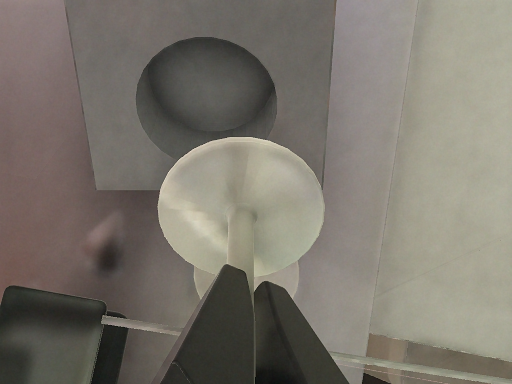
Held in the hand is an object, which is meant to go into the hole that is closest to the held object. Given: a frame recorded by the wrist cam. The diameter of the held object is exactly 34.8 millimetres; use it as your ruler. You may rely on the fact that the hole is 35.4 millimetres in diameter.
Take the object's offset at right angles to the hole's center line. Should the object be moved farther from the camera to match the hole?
No

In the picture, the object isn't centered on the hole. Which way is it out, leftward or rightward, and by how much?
Rightward, 10.0 mm

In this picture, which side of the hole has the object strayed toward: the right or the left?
It has strayed toward the right.
